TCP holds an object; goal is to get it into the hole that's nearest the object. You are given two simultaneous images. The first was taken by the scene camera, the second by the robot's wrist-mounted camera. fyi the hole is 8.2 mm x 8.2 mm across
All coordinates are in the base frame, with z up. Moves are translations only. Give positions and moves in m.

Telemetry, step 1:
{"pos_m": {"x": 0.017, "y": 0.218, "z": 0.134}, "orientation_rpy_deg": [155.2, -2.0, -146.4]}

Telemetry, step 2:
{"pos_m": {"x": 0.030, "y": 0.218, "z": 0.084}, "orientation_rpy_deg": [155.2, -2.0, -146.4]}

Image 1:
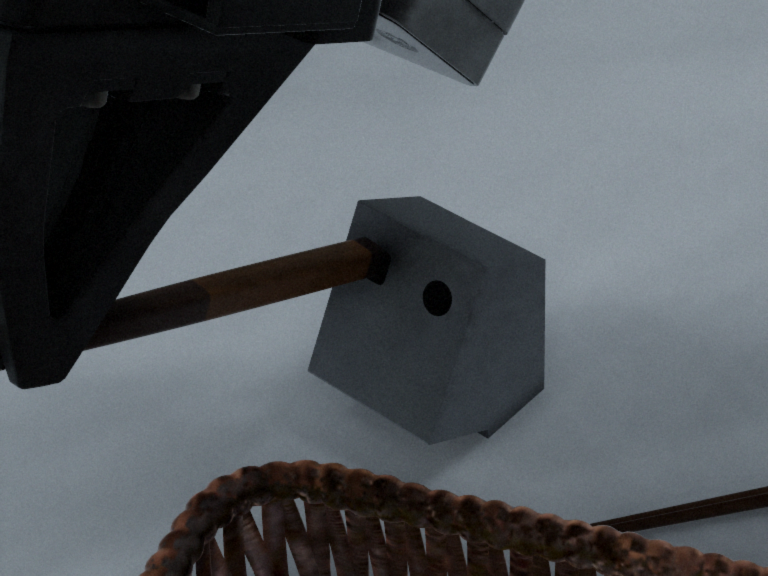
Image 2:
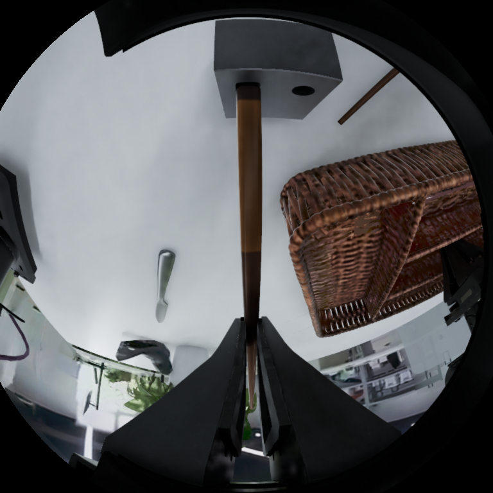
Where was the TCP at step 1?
{"x": 0.017, "y": 0.218, "z": 0.134}

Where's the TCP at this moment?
{"x": 0.030, "y": 0.218, "z": 0.084}

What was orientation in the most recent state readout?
[155.2, -2.0, -146.4]
